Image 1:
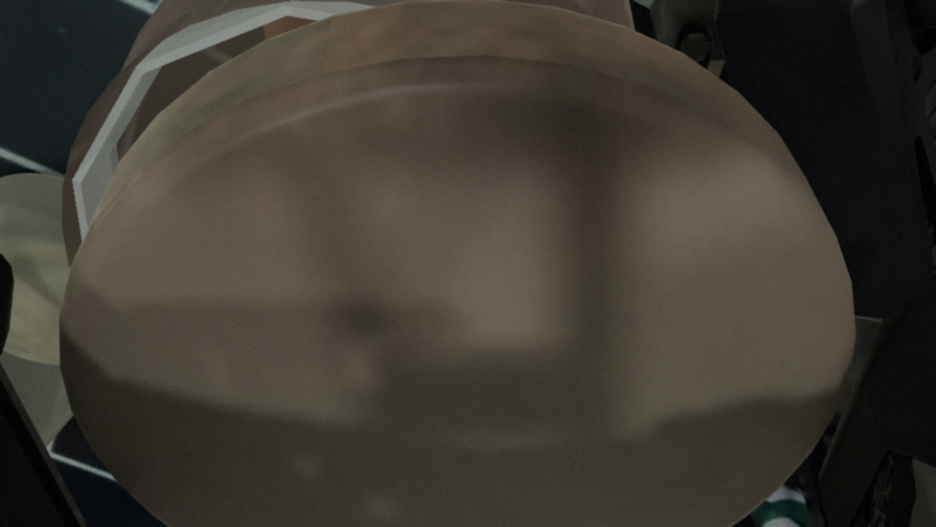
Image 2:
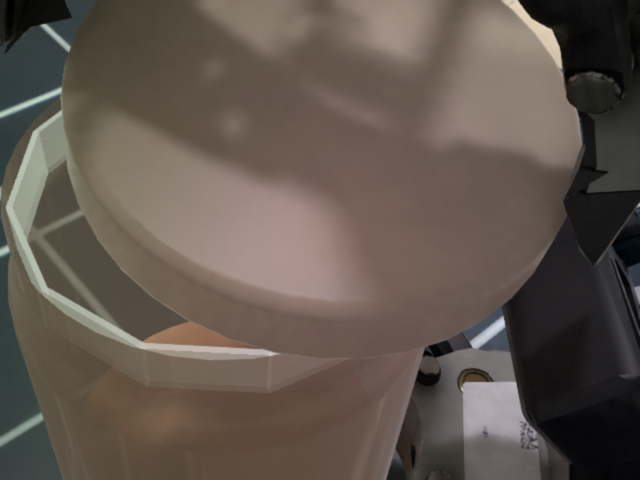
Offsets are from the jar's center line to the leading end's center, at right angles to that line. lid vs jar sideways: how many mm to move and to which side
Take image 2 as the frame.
19.7 mm, left

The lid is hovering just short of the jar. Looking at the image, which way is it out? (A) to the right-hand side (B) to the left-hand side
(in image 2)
A

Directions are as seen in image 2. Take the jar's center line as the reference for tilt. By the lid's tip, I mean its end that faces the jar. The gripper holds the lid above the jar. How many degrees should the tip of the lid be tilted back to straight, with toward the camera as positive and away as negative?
+8°

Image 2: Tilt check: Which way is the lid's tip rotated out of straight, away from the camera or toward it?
The tip is rotated 8° away from the camera.

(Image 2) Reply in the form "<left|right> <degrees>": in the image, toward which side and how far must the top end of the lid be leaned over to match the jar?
left 4

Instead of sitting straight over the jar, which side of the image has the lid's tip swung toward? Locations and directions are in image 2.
Left

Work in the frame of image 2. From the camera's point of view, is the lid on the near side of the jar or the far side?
The near side.

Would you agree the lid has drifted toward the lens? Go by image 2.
Yes

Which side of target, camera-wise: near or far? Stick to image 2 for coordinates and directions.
Near.
